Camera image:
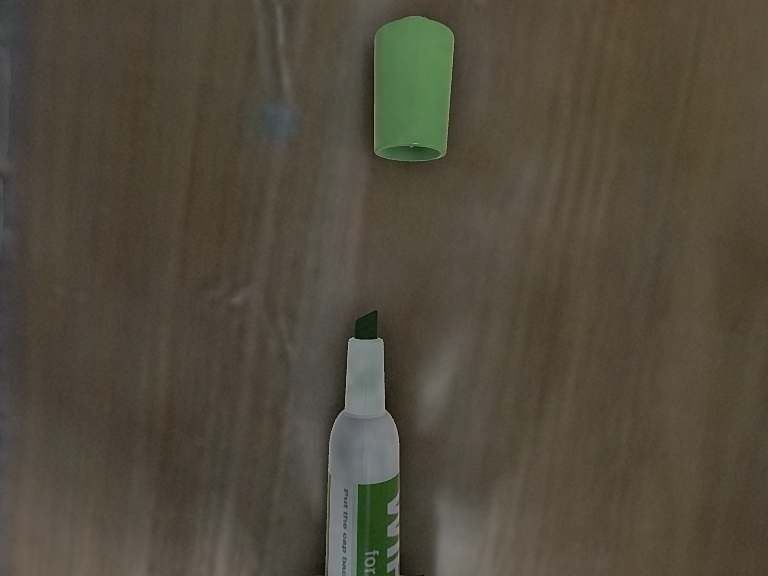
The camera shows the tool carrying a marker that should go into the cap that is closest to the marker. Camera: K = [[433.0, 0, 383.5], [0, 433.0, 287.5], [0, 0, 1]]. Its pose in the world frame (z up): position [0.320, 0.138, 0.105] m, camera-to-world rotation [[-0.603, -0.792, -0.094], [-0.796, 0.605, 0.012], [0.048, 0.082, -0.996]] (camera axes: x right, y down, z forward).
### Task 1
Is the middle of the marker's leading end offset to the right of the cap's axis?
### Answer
No
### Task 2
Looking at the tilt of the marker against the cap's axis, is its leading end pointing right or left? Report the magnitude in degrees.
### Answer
1° left
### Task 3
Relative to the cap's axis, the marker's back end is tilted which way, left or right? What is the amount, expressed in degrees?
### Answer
1° right
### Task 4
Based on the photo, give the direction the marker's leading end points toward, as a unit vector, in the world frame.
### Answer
[0.78, -0.62, -0.07]
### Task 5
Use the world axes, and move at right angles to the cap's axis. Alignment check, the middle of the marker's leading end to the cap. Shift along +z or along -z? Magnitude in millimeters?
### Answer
2.4 mm +z
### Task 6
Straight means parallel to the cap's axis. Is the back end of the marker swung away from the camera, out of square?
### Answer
No
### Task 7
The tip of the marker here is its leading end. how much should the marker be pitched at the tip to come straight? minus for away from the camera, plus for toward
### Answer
+4°
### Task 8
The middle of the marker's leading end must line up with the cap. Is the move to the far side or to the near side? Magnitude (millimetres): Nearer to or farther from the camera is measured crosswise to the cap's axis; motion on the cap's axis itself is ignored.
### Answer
1.9 mm to the near side
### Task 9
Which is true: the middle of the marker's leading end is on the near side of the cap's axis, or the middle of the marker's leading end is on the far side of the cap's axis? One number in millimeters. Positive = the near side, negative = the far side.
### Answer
-1.9
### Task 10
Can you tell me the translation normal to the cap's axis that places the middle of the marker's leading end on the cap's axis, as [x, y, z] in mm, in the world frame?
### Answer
[-4.8, -5.9, 2.4]
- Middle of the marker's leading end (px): [370, 309]
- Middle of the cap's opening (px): [410, 153]
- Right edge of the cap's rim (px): [441, 154]
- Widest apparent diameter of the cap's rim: 62 px
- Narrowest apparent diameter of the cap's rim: 15 px
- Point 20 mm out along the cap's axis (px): [406, 245]
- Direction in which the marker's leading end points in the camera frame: [0.02, -1.00, -0.01]
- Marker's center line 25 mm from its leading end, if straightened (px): [367, 416]
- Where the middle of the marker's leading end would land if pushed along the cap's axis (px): [374, 154]
